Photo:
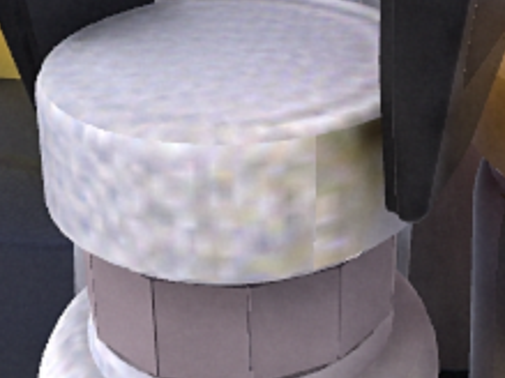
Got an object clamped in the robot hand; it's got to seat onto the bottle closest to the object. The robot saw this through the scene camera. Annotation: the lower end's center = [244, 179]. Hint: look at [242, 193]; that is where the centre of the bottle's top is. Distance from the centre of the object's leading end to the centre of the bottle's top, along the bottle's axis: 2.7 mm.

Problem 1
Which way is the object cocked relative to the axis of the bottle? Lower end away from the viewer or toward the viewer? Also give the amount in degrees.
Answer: Away, 1°
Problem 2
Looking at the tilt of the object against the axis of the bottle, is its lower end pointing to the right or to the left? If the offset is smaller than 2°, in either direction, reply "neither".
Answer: neither
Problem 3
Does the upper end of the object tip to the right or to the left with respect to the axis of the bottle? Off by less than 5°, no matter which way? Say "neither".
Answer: neither
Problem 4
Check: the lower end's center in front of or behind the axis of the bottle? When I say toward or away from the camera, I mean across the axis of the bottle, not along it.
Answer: In front
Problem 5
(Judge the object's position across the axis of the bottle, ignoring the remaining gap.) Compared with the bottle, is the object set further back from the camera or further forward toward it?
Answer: Further forward
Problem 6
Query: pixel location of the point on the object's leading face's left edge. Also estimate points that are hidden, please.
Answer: [48, 190]
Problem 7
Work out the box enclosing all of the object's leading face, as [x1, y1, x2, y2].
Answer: [48, 101, 430, 296]
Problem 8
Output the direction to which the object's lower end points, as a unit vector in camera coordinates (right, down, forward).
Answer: [-0.01, 0.94, 0.34]
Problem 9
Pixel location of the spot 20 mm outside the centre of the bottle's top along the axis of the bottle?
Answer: [236, 2]
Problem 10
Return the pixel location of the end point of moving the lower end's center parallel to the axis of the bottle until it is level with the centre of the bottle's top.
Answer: [244, 203]
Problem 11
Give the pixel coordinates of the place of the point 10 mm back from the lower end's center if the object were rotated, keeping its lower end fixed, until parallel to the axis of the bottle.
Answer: [241, 83]
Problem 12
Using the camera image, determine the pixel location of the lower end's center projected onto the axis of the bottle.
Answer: [241, 169]
